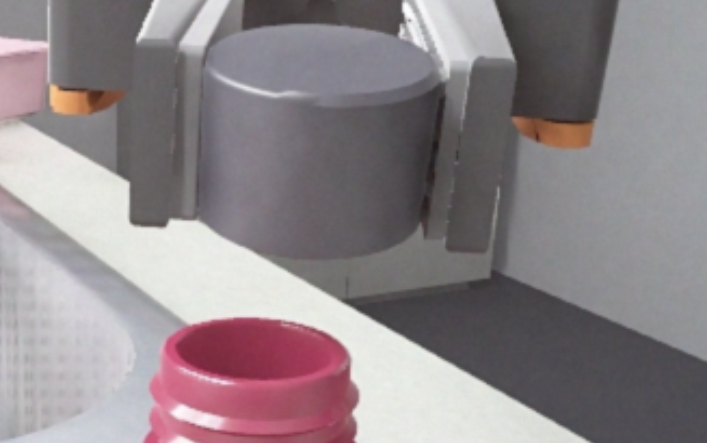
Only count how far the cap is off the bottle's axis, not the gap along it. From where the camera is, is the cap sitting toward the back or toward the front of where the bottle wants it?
back

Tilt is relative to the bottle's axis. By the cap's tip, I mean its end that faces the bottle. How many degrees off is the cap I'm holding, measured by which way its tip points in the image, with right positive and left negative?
-2°

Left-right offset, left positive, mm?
-5.2 mm

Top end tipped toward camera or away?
toward

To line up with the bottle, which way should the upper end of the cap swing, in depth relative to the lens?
Away from the lens

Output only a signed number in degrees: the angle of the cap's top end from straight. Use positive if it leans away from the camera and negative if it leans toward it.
-10
